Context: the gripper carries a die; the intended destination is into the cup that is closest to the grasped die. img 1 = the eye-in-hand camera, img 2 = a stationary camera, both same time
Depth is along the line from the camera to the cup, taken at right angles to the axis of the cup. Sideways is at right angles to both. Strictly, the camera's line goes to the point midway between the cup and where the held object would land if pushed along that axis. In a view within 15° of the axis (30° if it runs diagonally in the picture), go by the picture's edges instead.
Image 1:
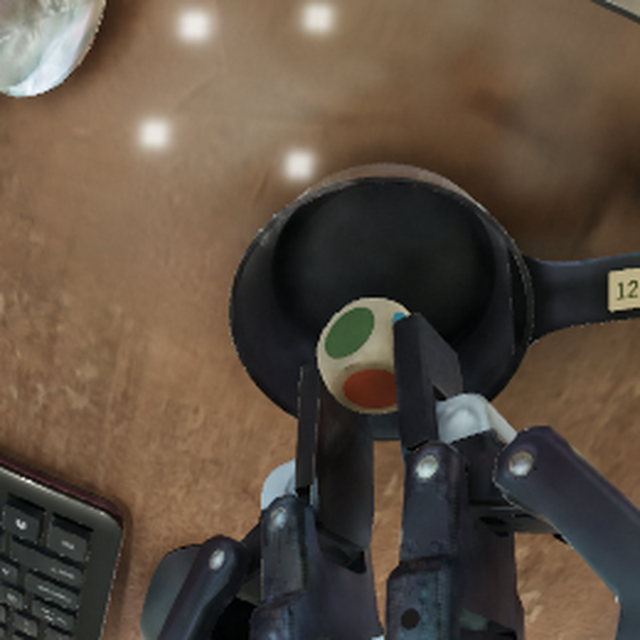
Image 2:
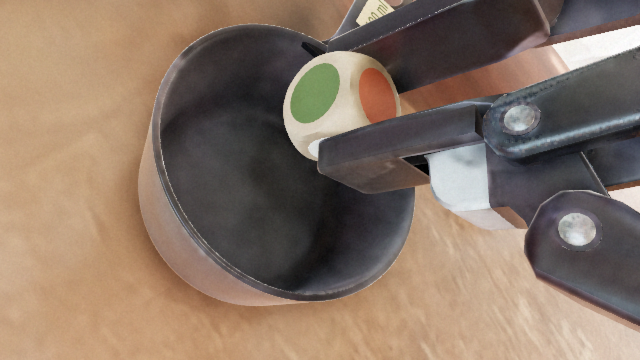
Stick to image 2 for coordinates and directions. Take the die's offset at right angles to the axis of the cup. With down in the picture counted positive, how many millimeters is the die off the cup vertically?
-4.0 mm
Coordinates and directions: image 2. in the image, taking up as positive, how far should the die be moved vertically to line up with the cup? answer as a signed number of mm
-4.0 mm
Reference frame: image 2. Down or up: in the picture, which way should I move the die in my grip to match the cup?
down
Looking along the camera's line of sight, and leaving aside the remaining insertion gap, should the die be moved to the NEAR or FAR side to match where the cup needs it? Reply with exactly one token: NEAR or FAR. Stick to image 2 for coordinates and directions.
FAR
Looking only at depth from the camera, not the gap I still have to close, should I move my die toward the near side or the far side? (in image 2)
Toward the far side.
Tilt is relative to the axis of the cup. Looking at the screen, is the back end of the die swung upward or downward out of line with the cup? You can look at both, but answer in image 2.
downward
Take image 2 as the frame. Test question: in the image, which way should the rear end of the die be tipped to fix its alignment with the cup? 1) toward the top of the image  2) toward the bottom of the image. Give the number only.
1
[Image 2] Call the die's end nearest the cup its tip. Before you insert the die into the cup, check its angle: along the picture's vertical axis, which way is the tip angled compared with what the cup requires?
Up
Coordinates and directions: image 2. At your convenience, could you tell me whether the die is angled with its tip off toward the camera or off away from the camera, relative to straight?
Toward
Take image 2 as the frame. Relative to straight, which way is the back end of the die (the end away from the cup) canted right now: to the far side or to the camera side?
Far side
